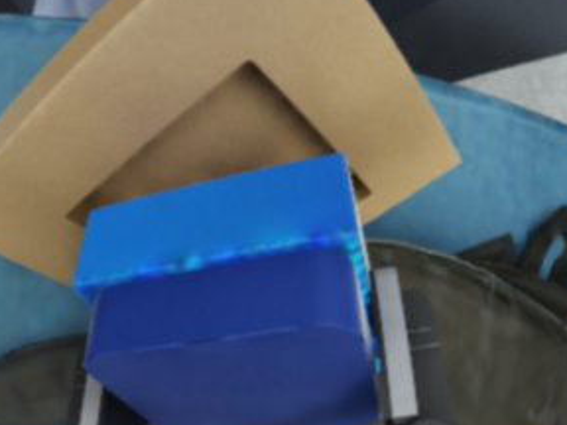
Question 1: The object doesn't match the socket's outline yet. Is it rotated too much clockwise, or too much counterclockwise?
It's rotated too much clockwise.
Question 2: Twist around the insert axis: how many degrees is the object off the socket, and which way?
19°, clockwise
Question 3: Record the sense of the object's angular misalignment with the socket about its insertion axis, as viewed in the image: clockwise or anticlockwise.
clockwise
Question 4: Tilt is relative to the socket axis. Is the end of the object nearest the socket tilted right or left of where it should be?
right
